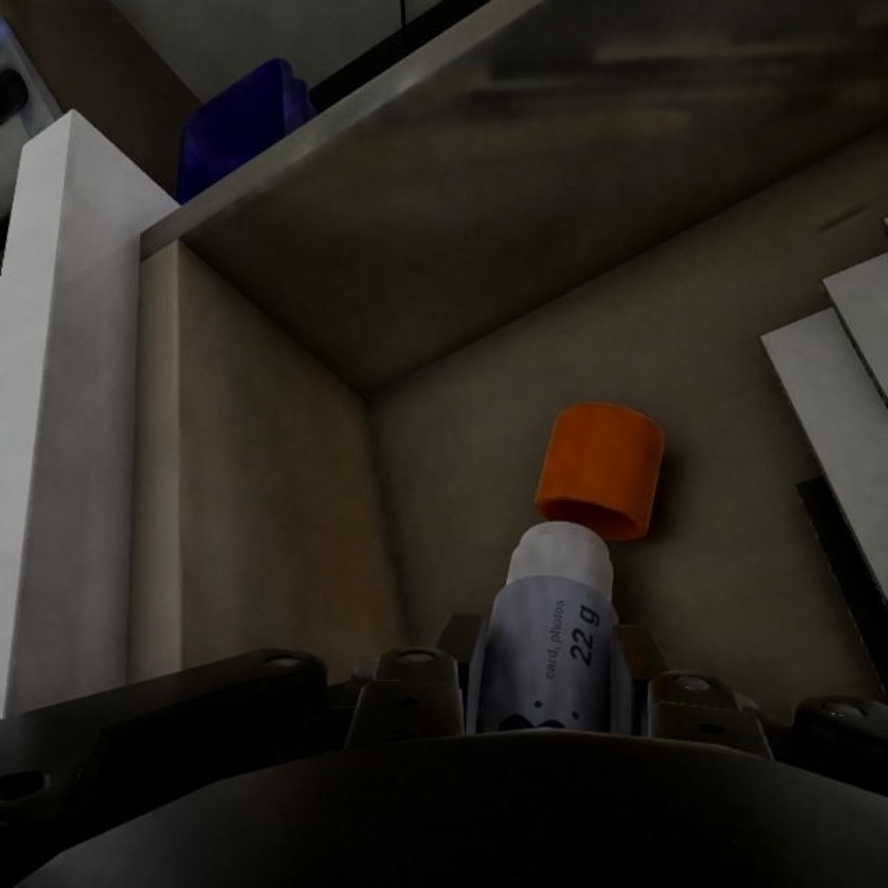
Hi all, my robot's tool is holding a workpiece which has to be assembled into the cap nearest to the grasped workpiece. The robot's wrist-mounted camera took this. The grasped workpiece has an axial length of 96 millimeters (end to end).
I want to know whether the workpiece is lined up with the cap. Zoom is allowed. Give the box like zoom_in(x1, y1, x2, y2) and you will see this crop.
zoom_in(380, 470, 720, 810)
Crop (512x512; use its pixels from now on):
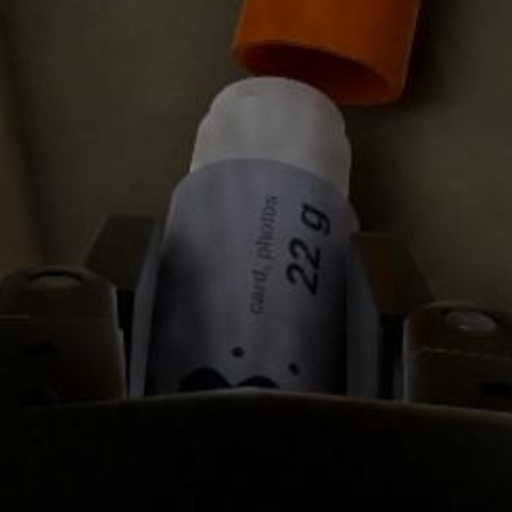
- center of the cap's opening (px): (315, 74)
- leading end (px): (276, 123)
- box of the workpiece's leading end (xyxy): [209, 76, 344, 167]
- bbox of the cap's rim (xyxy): [239, 44, 392, 102]
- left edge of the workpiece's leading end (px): (209, 111)
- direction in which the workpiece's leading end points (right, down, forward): [0.21, -0.65, 0.73]
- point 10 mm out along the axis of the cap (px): (301, 135)
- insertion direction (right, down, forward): [0.27, -0.90, 0.35]
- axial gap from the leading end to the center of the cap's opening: 9.1 mm
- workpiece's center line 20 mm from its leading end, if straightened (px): (246, 251)
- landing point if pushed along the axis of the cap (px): (289, 68)
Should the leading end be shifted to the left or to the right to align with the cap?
right
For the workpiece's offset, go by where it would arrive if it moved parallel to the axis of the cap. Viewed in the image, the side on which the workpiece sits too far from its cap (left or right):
Left
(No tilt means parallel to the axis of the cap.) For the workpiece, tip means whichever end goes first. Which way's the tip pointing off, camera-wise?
Away from the camera.
